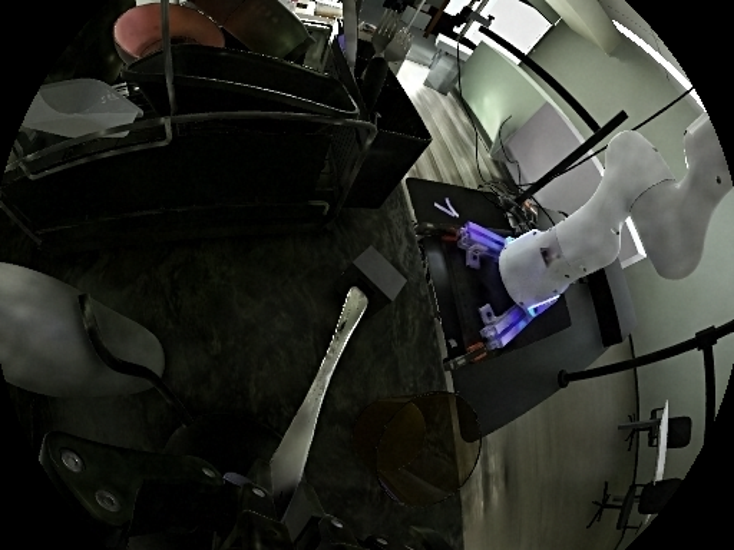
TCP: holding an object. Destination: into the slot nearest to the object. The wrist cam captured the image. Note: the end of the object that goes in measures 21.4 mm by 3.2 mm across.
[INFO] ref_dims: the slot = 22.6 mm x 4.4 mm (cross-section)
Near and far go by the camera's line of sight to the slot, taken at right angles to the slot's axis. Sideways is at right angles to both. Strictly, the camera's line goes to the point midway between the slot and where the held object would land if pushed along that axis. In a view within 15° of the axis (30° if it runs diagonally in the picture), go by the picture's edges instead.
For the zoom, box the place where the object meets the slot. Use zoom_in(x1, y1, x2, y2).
zoom_in(280, 240, 430, 390)
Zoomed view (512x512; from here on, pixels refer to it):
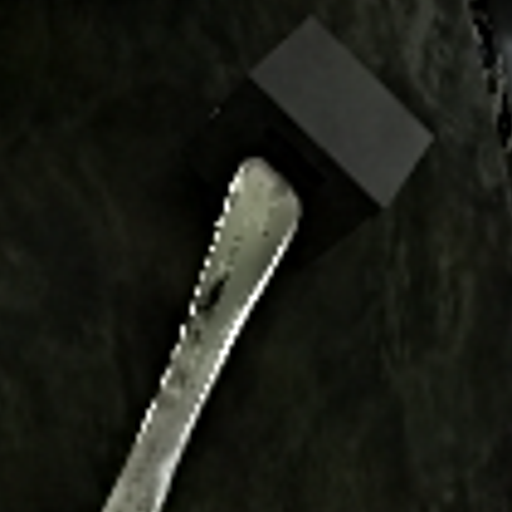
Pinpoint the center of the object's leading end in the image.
(276, 175)
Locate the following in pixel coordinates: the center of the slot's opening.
(295, 157)
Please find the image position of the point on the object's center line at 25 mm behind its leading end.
(252, 231)
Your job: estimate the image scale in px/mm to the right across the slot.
3.6
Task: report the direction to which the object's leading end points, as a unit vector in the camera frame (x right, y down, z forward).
[0.22, -0.50, 0.84]
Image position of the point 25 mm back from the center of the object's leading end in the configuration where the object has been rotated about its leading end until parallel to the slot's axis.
(227, 230)
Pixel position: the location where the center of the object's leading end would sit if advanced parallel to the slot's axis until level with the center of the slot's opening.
(298, 150)
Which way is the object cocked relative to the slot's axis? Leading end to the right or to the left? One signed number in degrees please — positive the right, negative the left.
-11
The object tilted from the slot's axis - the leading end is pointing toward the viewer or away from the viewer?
Away
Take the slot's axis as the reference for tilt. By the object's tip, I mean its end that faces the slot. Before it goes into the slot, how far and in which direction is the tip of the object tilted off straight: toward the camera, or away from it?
12° away from the camera
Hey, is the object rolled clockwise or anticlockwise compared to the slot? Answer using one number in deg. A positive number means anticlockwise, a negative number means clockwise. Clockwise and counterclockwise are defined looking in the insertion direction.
-7
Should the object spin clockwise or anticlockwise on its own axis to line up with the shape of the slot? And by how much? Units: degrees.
7 deg anticlockwise
